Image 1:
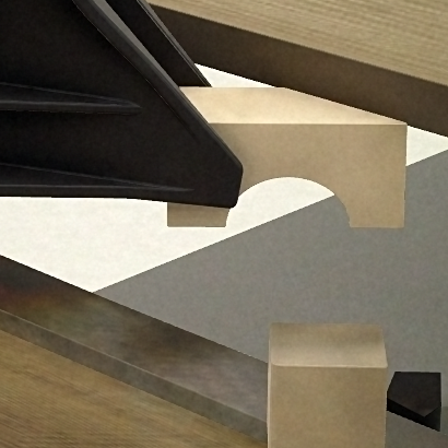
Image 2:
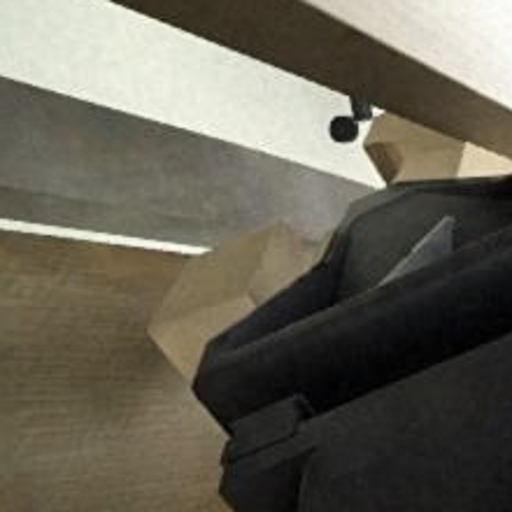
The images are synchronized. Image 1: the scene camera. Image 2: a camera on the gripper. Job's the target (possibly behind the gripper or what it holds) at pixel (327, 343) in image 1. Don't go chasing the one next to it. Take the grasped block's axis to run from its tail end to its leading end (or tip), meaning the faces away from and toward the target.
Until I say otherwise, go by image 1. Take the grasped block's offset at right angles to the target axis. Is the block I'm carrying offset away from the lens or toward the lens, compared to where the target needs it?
It's offset away from the lens.

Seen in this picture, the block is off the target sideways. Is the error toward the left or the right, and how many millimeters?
Toward the left, 12.5 mm

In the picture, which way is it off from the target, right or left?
left

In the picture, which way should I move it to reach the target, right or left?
right
